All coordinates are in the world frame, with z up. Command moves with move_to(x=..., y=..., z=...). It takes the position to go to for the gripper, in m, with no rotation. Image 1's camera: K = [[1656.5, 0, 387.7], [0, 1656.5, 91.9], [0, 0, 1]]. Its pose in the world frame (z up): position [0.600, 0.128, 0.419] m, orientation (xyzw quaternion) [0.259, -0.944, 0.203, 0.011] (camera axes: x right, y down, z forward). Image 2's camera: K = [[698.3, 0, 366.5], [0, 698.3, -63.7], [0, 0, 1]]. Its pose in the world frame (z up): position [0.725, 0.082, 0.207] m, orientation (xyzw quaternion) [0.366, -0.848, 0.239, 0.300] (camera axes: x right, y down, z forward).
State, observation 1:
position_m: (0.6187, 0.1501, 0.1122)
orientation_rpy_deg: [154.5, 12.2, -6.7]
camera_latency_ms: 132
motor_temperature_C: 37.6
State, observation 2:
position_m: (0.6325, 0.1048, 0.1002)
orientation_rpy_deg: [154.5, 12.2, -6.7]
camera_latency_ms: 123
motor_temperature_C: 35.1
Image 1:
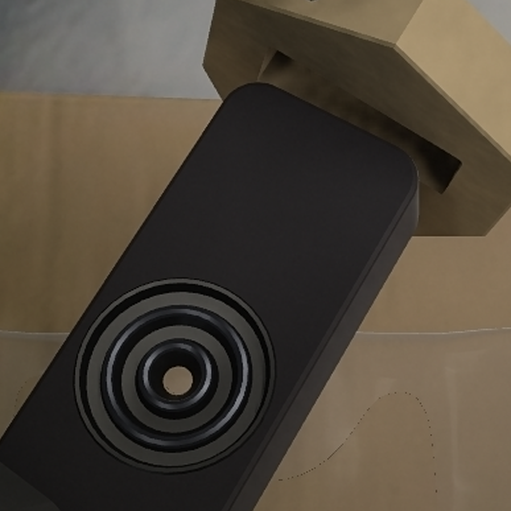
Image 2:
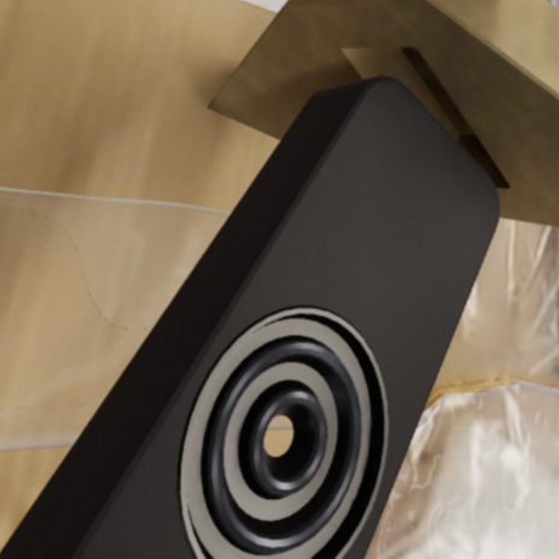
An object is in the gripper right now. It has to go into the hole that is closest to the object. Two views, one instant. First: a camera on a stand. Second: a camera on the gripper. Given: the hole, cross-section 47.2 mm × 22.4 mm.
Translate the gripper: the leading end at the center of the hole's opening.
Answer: move_to(x=0.6307, y=0.0998, z=0.0986)
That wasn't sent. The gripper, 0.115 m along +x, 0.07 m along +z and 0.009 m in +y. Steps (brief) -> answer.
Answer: Now at (0.6325, 0.1048, 0.1002)
Move by (0.1150, 0.0090, 0.0700)
x: 0.6325 + 0.1150 = 0.7475
y: 0.1048 + 0.0090 = 0.1138
z: 0.1002 + 0.0700 = 0.1702
Final answer: move_to(x=0.7475, y=0.1138, z=0.1702)
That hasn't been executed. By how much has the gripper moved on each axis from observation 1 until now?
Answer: (0.0138, -0.0453, -0.0120)
